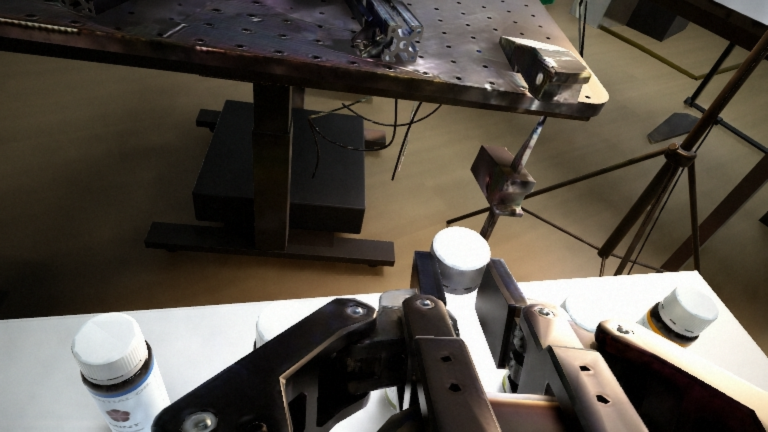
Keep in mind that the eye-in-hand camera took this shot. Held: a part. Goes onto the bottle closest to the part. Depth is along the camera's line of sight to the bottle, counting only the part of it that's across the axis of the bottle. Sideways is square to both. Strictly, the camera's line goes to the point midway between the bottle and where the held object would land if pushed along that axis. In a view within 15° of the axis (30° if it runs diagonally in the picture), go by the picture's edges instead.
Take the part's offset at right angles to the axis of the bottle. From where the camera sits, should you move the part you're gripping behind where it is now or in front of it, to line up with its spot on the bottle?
Behind

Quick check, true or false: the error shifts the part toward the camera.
True

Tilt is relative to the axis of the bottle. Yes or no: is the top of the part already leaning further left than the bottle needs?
yes

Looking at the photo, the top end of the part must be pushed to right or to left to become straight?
right
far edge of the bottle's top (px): [445, 308]
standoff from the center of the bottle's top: 34.8 mm
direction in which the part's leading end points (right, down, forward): [-0.09, 0.70, 0.71]
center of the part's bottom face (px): [454, 271]
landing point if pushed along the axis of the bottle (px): [431, 322]
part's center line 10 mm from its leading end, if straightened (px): [461, 254]
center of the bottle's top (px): [439, 321]

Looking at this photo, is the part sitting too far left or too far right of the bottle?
It's sitting too far left.

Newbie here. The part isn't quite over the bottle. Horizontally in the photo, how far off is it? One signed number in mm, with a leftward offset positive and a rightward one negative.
+3.0 mm

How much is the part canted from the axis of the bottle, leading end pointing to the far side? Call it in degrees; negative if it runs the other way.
2
